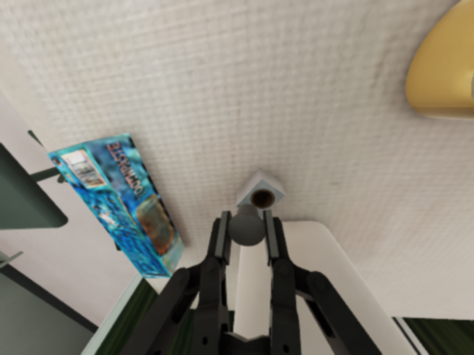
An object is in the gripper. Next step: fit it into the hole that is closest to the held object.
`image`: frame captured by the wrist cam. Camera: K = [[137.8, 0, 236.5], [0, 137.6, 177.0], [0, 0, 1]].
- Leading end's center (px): (247, 212)
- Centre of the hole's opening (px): (262, 199)
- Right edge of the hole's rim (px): (272, 198)
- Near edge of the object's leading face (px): (246, 203)
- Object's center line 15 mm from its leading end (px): (247, 222)
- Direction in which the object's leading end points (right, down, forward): [0.10, -0.32, 0.94]
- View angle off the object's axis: 33 degrees
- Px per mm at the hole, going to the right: 0.9
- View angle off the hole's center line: 36 degrees
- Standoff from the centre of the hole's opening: 27.2 mm
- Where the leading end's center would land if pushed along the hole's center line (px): (247, 196)
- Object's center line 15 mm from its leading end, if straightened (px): (247, 224)
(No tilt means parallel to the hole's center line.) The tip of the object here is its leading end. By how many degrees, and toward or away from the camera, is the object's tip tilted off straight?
9 degrees, away from the camera.
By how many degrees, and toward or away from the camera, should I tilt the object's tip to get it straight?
9 degrees, toward the camera.
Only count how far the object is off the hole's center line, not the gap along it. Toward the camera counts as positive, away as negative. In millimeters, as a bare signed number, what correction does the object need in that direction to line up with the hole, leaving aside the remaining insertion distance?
-4.8
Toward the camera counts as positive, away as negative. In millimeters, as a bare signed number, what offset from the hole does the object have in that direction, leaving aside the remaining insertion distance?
4.8
